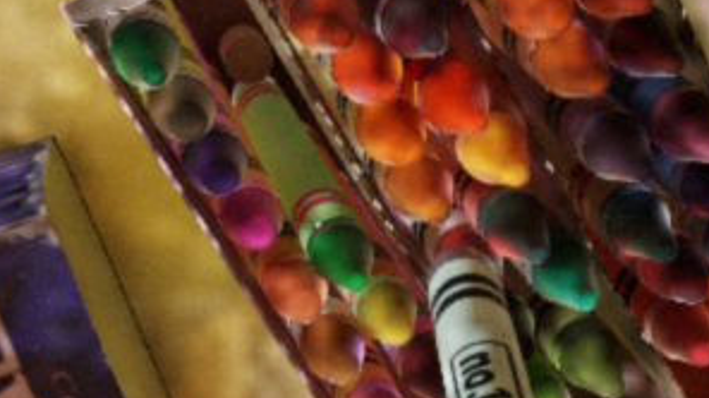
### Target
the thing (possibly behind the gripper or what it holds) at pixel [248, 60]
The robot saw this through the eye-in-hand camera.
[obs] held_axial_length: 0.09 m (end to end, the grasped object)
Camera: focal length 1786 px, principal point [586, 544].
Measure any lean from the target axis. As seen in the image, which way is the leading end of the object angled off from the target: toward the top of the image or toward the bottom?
top
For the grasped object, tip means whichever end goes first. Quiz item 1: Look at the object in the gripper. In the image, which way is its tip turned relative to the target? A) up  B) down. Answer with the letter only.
A
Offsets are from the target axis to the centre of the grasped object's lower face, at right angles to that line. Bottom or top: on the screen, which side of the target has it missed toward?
bottom
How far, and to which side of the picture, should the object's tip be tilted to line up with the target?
8° to the left
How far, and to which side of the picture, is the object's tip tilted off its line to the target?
8° to the right
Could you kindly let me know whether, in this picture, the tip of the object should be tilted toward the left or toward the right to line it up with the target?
The tip should be tilted toward the left.
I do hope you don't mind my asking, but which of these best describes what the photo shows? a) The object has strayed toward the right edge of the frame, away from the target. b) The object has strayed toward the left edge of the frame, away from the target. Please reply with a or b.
a
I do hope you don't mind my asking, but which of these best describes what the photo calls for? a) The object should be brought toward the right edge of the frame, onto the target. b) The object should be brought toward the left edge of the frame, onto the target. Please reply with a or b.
b
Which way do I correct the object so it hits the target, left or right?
left
